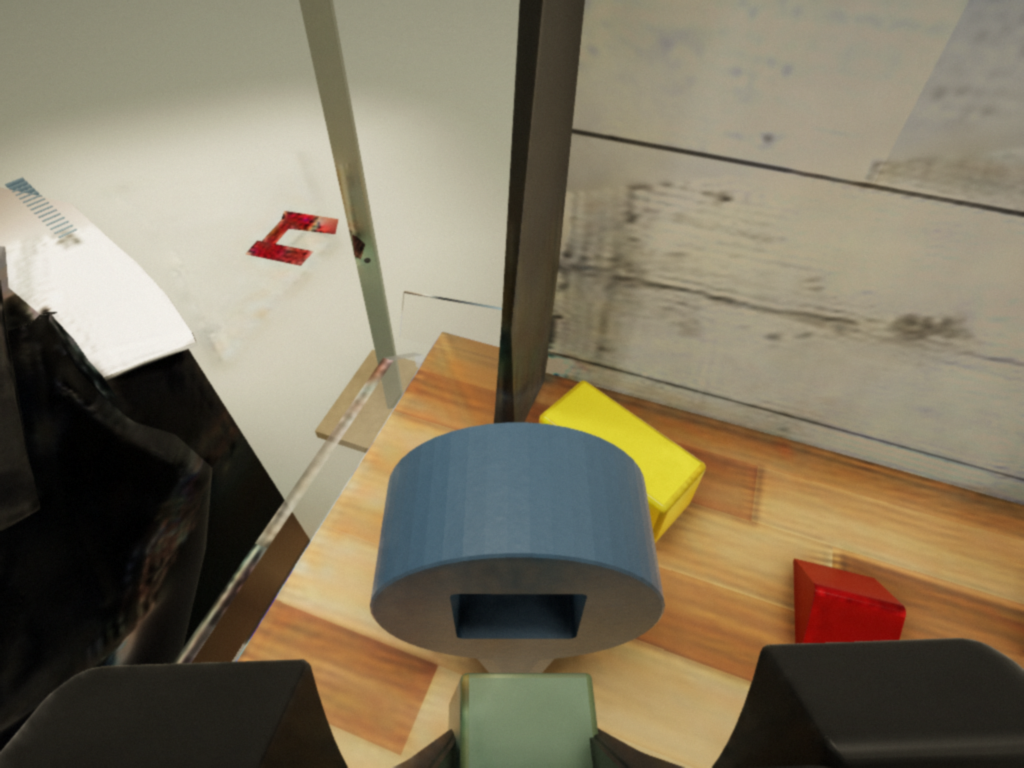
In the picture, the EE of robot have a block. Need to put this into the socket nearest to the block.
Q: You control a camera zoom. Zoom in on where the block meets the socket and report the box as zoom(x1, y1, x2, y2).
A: zoom(350, 488, 630, 768)
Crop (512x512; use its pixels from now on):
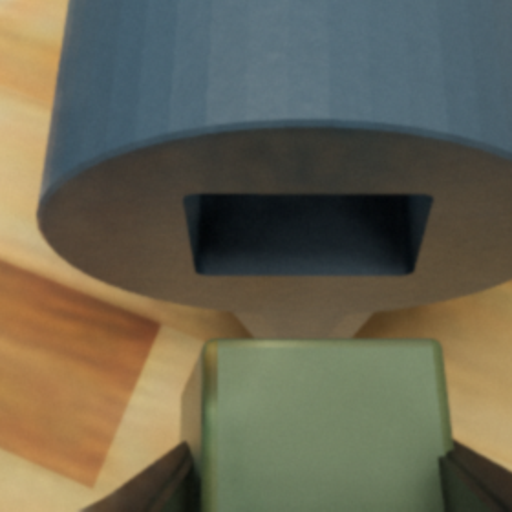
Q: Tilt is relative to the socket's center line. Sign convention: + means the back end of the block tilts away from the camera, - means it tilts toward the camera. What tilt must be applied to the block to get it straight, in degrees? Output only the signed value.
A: -1.8
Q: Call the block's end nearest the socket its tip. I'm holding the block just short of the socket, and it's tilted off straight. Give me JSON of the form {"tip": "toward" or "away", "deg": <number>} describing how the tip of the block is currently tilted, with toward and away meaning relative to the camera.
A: {"tip": "toward", "deg": 1.8}
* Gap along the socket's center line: 17.0 mm
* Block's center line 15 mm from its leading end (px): (308, 497)
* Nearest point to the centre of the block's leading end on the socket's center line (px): (306, 367)
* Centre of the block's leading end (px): (304, 364)
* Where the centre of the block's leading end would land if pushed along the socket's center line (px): (303, 233)
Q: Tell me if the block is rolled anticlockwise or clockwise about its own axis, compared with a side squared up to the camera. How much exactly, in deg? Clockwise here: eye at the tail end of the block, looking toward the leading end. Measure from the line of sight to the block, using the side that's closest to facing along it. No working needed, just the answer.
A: Clockwise, 10.4°
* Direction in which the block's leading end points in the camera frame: [-0.04, -0.78, 0.62]
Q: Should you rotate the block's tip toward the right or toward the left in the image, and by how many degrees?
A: Toward the right, 2.0°
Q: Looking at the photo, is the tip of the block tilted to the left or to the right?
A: To the left.
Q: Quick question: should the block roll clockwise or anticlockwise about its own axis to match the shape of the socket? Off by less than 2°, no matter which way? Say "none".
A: Anticlockwise
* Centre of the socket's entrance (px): (305, 238)
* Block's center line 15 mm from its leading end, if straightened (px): (304, 496)
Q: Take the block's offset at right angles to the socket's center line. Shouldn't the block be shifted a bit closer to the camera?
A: No
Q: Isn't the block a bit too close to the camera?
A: Yes
